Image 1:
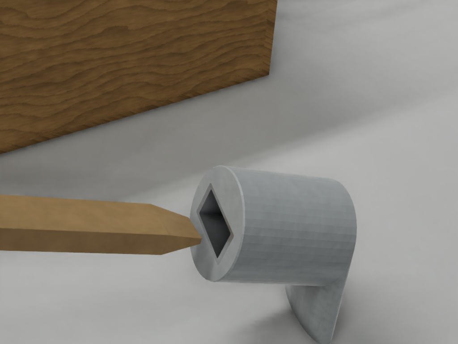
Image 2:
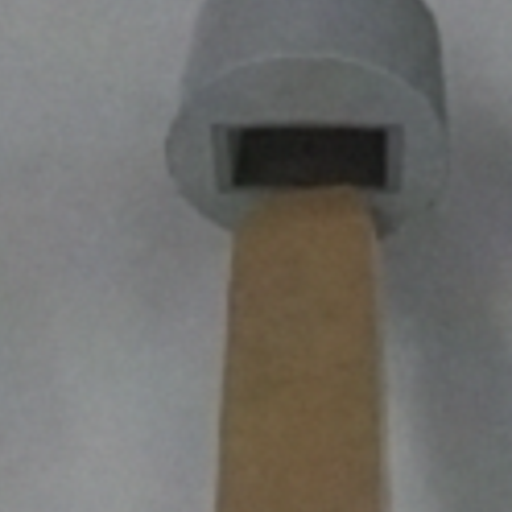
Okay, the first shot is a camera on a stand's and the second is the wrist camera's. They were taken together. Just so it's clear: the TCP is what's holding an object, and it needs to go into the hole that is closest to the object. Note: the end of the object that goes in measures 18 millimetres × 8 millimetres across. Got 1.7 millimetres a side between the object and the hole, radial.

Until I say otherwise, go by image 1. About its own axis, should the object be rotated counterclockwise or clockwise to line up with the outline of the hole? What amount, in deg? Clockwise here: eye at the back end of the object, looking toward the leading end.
clockwise, 11 degrees

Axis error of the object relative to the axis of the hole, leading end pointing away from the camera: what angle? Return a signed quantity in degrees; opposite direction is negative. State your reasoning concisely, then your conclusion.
Leading end at (194, 230)
50 mm back along its center line: (45, 223)
If it were straight, that would be at (44, 219)
The difference has a component of 0.6 px closer to the camera
At about 0.92 px/mm, that's 0.6 / 0.92 = 0.7 mm
Its back end leans asin(0.7 / 50) = 1° that way, so its leading end points farther from the camera
Answer: 1

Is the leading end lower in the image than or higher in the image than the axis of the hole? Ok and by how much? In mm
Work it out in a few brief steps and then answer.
Leading end at (194, 230), hole at (214, 223)
Gap along the axis ≈ 5.6 mm
Pushed straight in, it lands at (209, 231)
Its miss has a component of 8.9 px down in the image
Scale that way ≈ 3.03 px/mm
Offset = 8.9 / 3.03 = 2.9 mm
Answer: lower, 2.9 mm

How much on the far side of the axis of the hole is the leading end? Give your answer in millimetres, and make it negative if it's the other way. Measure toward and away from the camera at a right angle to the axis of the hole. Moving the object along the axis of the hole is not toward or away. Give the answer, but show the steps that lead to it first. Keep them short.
Image 1: leading end at (194, 230), hole at (214, 223)
Image 2: leading end at (307, 195), hole at (307, 157)
Let g be the gap along the axis, d the offset away from image 1's camera, and s the offset downward in image 1
s ≈ 2.9 mm
In image 1 it looks 6.2 mm out along the axis: 0.88 g + 0.47 d = 6.2
In image 2 it looks 0.3 mm across the axis (right is positive): -0.68 d + 0.73 s = 0.3
Solving: g = 5.6 mm, d = 2.7 mm
Answer: 2.7

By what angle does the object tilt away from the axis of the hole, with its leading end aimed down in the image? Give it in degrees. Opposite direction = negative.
-1

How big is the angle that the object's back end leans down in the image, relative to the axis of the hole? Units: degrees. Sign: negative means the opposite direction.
1
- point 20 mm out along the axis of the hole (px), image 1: (158, 218)
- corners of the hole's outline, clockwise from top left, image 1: (211, 188), (230, 233), (217, 258), (199, 213)
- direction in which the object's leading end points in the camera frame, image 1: [0.87, 0.08, 0.49]
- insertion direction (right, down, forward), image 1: [0.87, 0.10, 0.48]
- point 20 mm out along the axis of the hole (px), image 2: (303, 223)
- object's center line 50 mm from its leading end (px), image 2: (305, 399)
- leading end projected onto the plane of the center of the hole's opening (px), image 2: (308, 177)
